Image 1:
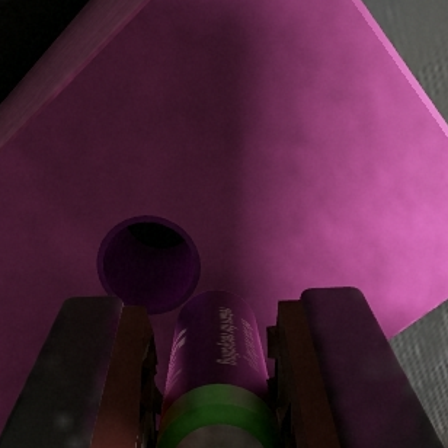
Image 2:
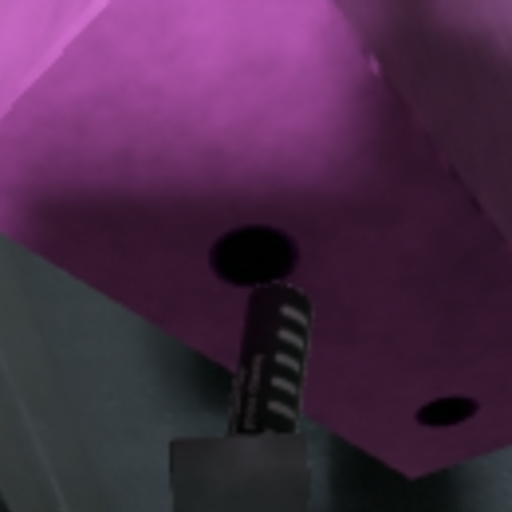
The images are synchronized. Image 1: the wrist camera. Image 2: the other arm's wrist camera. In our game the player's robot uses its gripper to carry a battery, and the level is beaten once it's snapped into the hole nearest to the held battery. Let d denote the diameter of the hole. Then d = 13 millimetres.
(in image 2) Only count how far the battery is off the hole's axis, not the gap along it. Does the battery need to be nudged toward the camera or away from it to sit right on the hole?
Away from it
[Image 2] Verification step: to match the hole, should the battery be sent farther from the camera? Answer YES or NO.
YES
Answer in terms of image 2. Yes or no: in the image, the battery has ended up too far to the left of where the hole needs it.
No
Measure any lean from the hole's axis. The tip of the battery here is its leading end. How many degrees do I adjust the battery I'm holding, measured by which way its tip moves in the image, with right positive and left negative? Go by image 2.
-10°
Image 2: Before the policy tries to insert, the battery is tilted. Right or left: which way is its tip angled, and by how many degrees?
Right, 10 degrees
